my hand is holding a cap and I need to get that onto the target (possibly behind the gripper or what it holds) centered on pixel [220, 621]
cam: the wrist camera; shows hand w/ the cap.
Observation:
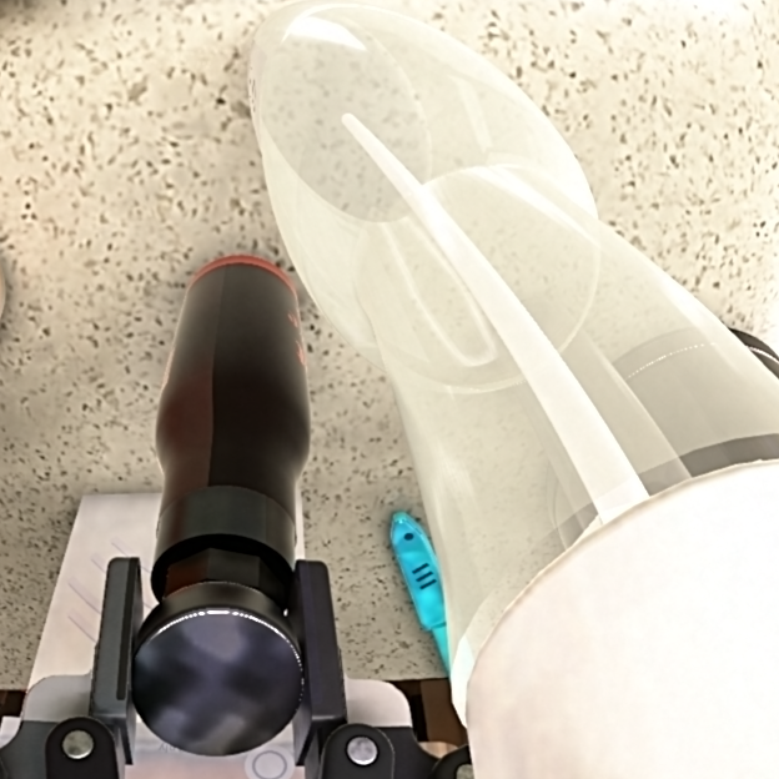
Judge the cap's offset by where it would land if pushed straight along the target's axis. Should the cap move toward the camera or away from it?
away
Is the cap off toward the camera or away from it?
toward
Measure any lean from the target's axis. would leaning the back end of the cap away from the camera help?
yes
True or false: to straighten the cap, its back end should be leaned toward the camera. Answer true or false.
false
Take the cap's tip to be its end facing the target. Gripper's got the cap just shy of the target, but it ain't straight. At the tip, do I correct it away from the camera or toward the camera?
Toward
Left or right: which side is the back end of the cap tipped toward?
Right
